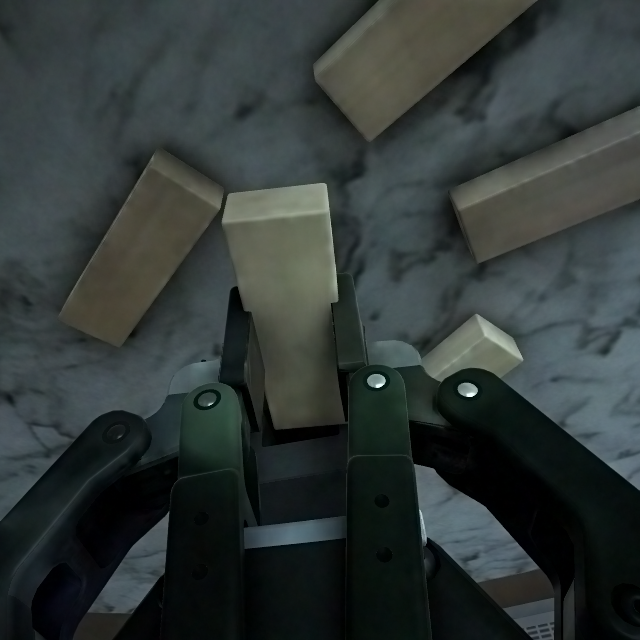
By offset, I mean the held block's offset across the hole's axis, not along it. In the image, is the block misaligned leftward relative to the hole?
No
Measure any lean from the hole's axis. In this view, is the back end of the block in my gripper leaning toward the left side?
No
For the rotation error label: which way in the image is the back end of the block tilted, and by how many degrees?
Right, 5.7°
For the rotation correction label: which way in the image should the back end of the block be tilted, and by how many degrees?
Left, 5.7°
